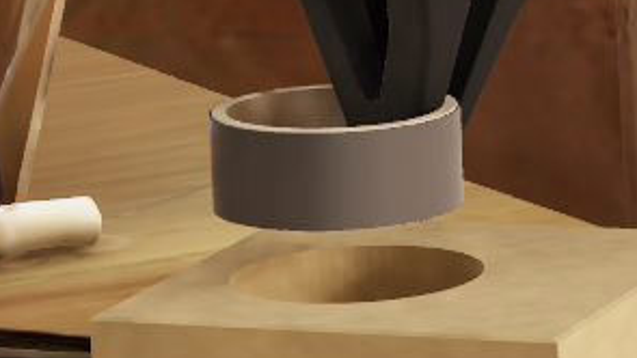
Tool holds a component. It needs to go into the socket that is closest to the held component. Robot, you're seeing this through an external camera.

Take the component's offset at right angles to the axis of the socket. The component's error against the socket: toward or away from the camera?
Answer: Away

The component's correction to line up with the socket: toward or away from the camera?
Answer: Toward

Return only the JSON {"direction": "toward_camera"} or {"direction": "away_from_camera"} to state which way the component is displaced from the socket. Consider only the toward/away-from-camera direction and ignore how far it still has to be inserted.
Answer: {"direction": "away_from_camera"}

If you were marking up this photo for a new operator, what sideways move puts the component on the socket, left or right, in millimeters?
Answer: Right, 3 mm

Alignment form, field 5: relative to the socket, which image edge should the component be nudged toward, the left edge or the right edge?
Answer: Right edge
